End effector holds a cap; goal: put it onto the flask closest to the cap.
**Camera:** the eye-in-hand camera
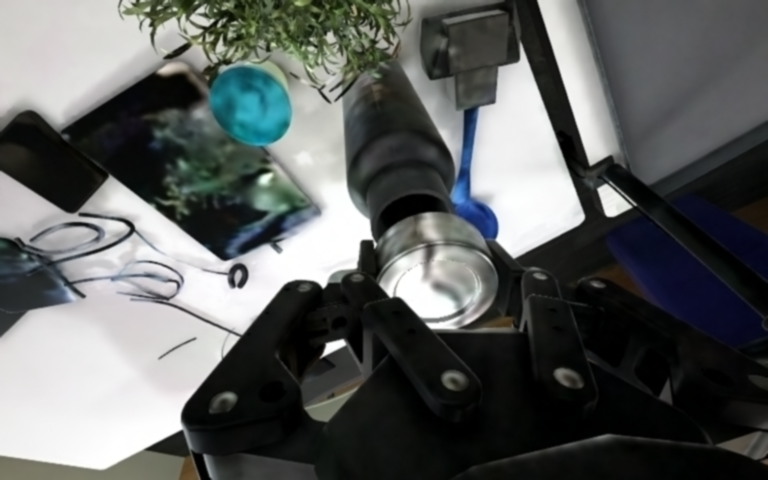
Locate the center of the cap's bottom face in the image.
(428, 260)

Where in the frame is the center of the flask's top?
(414, 225)

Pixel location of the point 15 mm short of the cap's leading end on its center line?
(433, 280)

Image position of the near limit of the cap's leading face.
(415, 213)

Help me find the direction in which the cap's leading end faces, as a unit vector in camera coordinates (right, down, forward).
[-0.05, -0.58, 0.81]

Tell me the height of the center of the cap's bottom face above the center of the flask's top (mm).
26.8

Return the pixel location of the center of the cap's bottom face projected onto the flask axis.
(424, 259)

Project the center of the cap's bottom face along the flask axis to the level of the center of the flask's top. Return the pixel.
(418, 226)

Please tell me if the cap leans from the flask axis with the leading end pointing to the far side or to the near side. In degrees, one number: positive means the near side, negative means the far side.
-7

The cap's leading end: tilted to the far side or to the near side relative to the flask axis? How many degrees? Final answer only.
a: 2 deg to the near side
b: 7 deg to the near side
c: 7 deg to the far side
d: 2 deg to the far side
c

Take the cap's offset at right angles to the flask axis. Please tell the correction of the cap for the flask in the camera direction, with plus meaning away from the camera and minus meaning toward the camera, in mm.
-1.2 mm

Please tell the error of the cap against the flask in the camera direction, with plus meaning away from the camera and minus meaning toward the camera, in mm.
+1.2 mm

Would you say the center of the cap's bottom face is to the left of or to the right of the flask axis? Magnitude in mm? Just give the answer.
2.1 mm right

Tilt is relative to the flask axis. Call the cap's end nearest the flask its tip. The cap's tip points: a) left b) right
b

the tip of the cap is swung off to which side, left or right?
right
